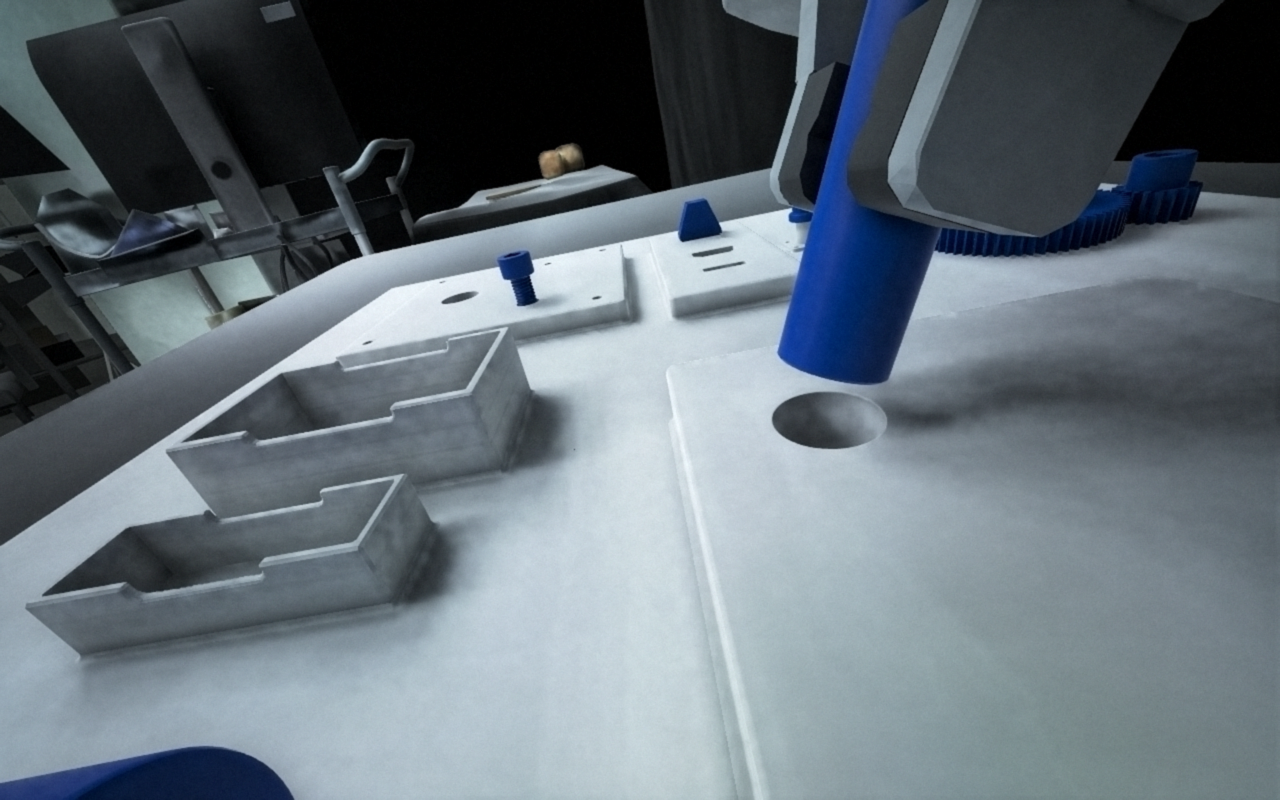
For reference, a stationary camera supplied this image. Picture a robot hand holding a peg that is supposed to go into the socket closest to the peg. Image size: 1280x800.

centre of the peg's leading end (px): (830, 366)
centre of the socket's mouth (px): (827, 417)
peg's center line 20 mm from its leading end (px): (872, 227)
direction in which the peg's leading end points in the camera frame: [-0.14, 0.92, 0.37]
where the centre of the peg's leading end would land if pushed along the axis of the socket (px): (830, 416)
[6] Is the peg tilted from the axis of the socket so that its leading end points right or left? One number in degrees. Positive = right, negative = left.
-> -15.3
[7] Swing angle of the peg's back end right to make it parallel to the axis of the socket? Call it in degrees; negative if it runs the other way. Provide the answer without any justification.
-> -15.3
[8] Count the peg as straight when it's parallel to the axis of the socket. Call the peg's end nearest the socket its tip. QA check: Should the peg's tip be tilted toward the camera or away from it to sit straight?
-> The tip should be tilted 12.9° away from the camera.
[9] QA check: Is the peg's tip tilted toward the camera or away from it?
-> The tip is tilted 12.9° toward the camera.
